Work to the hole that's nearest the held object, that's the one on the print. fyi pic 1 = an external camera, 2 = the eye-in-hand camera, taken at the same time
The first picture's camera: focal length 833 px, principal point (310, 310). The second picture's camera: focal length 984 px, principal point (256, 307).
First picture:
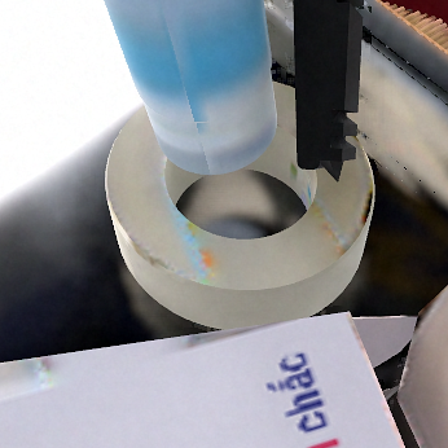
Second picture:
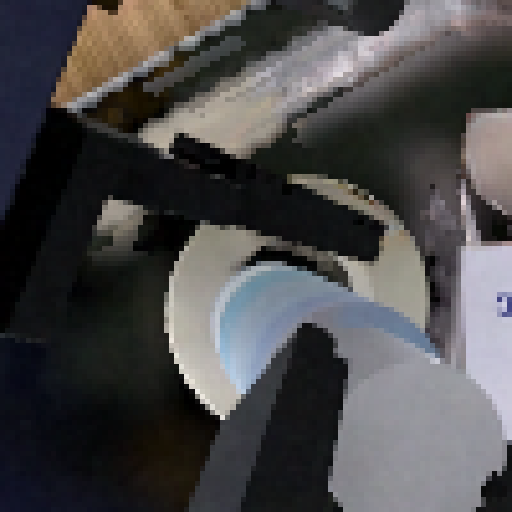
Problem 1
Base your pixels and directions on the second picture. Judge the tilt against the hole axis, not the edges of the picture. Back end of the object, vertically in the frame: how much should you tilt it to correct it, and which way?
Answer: 7°, up
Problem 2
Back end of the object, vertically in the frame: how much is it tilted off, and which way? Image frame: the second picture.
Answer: 7°, down
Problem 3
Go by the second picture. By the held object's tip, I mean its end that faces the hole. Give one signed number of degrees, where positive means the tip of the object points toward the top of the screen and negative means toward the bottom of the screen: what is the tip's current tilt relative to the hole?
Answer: 7
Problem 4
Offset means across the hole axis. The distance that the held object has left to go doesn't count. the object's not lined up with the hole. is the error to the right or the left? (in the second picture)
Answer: to the left
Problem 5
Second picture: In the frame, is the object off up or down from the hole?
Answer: down
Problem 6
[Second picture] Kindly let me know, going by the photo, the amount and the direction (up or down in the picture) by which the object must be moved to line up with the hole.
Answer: Up, 2.9 mm
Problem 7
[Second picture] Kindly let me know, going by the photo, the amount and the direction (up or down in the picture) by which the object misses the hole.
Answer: Down, 2.9 mm
